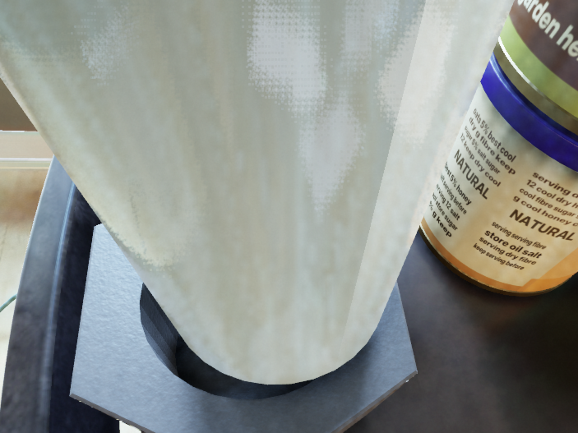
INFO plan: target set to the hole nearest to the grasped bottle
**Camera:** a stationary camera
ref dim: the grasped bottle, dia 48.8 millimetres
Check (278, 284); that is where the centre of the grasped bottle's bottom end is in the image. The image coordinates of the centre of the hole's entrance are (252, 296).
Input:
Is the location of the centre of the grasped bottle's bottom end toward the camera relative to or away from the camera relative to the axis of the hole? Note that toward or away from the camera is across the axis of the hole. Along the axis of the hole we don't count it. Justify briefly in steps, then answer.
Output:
Bottom at (278, 284), hole at (252, 296)
Gap along the axis ≈ 3.9 mm
Pushed straight in, it lands at (278, 294)
Its miss has a component of 3.0 px away from the camera
Scale that way ≈ 3.59 px/mm
Offset = 3.0 / 3.59 = 0.8 mm
=> Away
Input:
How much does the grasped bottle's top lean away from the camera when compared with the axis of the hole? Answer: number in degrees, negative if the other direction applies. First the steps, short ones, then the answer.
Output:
Bottom at (278, 284)
30 mm back along its center line: (267, 165)
If it were straight, that would be at (283, 170)
The difference has a component of 5.5 px away from the camera
At about 4.87 px/mm, that's 5.5 / 4.87 = 1.1 mm
Its top leans asin(1.1 / 30) = 2° that way, so its bottom points toward the camera
=> 2
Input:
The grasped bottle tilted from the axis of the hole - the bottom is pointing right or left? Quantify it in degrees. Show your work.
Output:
Bottom at (278, 284)
30 mm back along its center line: (267, 165)
If it were straight, that would be at (283, 170)
The difference has a component of 16.6 px left
At about 6.71 px/mm, that's 16.6 / 6.71 = 2.5 mm
Its top leans asin(2.5 / 30) = 5° that way, so its bottom points right
=> Right, 5 deg
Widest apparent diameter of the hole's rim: 216 px
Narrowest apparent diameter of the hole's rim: 184 px
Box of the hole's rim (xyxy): [139, 214, 356, 399]
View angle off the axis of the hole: 32 deg
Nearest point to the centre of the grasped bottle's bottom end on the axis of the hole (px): (251, 287)
